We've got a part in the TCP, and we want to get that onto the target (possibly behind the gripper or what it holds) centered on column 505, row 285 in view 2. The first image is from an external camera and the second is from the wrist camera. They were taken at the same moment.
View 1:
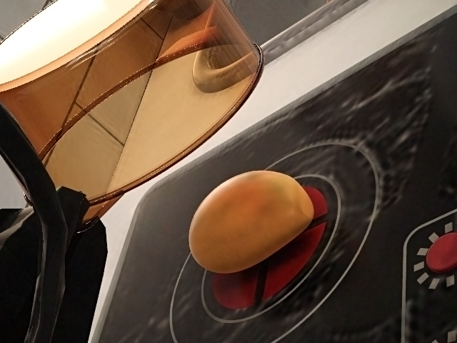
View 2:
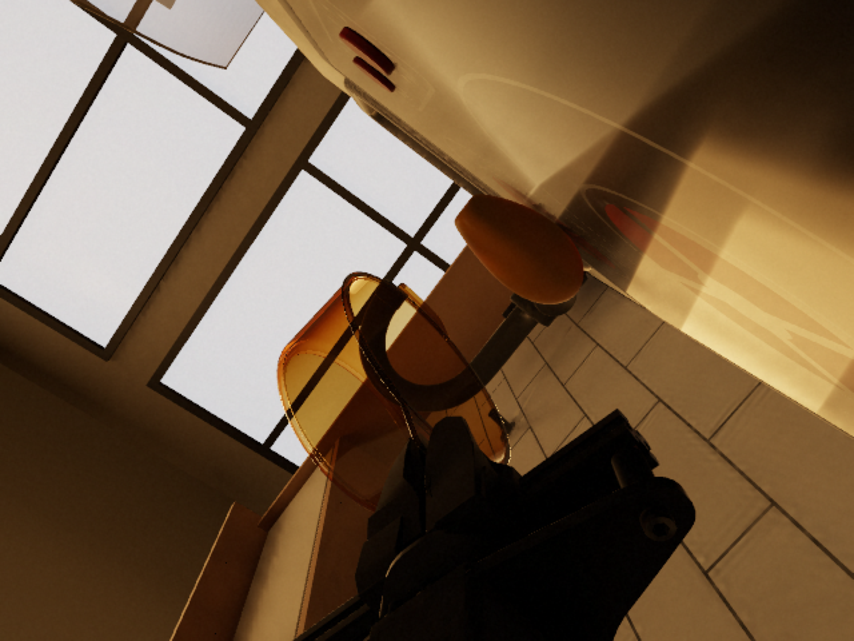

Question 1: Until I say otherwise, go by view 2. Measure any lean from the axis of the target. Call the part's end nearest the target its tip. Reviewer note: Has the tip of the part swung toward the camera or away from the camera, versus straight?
The tip has swung 4° toward the camera.
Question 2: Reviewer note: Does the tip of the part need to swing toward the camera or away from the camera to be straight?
The tip needs to swing 4° away from the camera.
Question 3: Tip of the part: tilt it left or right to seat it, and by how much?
Left by 13°
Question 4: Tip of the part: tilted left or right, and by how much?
Right by 13°
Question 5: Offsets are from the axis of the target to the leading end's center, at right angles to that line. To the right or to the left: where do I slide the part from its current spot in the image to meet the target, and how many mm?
To the right, 3.3 mm
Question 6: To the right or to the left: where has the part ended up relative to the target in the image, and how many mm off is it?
To the left, 3.3 mm
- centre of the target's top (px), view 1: (216, 201)
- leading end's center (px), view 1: (142, 121)
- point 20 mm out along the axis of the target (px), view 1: (173, 163)
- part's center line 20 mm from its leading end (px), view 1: (107, 68)
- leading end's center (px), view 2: (432, 364)
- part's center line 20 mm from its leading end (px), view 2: (390, 398)
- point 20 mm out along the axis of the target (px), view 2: (469, 331)
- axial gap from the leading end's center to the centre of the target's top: 37.3 mm
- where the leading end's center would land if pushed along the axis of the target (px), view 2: (498, 279)
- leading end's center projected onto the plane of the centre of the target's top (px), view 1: (223, 195)
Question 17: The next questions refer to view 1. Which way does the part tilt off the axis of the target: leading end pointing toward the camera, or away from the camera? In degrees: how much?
away, 1°
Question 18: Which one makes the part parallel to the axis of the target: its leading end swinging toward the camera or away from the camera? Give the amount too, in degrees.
toward, 1°
